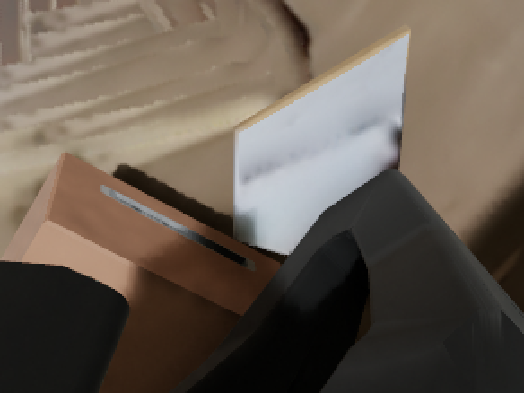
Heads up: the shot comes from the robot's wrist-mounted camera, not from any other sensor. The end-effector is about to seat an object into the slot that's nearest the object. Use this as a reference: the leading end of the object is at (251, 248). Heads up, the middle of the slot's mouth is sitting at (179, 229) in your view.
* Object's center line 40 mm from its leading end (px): (399, 31)
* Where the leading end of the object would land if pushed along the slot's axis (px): (230, 278)
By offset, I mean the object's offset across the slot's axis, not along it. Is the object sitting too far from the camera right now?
No
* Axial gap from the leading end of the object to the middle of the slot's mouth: 6.2 mm
